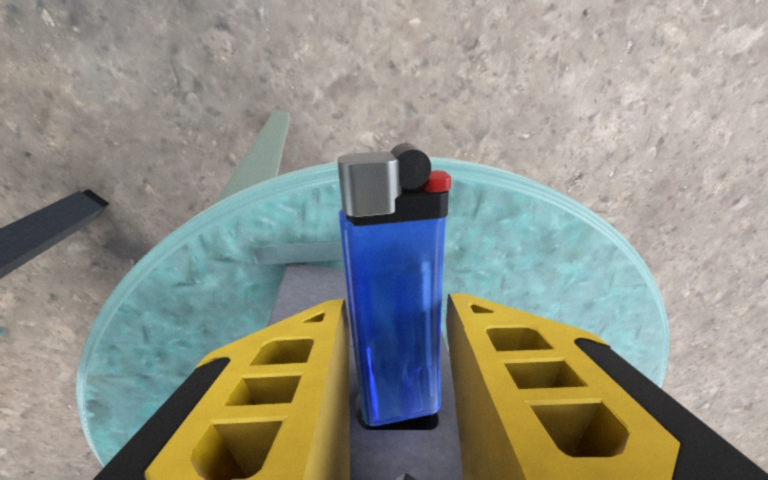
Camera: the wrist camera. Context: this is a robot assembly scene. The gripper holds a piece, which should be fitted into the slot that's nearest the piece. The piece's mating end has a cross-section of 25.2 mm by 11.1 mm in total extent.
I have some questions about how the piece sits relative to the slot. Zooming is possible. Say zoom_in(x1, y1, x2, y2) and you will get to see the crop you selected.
zoom_in(250, 120, 610, 480)
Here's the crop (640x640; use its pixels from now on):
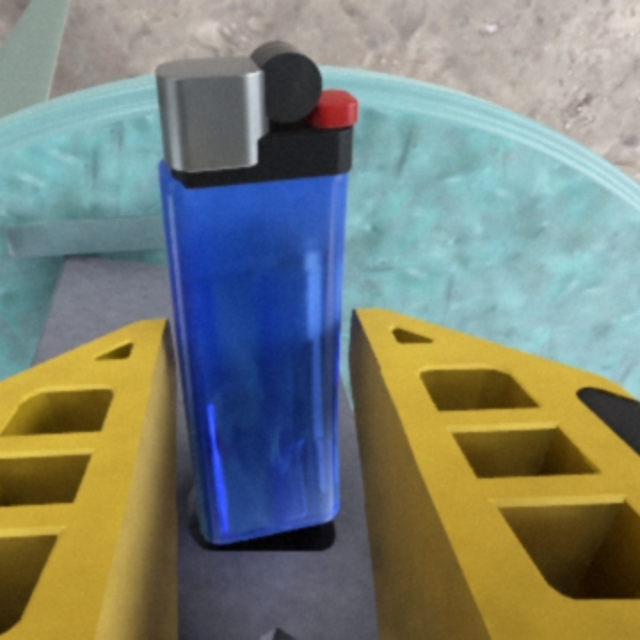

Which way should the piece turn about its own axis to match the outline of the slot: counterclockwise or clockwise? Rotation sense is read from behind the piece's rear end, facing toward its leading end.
Clockwise

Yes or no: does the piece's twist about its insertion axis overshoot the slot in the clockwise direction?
No

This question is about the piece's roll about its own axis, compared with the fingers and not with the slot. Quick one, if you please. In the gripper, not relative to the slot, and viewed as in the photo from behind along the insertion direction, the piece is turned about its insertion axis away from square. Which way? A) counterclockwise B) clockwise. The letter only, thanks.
A

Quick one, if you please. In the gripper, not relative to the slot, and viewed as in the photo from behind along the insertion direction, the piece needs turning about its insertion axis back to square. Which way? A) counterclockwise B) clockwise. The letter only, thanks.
B

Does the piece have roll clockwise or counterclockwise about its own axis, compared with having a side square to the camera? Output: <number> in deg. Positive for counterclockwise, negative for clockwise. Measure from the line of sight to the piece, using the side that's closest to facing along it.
10

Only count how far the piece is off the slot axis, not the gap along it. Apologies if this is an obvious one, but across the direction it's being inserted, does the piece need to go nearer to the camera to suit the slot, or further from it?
further

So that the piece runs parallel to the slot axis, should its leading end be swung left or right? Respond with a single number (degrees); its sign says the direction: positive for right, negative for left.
-12

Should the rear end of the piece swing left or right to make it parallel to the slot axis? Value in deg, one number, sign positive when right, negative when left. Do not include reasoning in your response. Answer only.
12
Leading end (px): [268, 509]
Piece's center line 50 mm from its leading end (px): [261, 269]
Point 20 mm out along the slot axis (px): [284, 440]
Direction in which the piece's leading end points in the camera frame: [0.04, 0.90, 0.44]
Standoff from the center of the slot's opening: 5.0 mm
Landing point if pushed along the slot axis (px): [262, 527]
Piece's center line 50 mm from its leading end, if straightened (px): [336, 274]
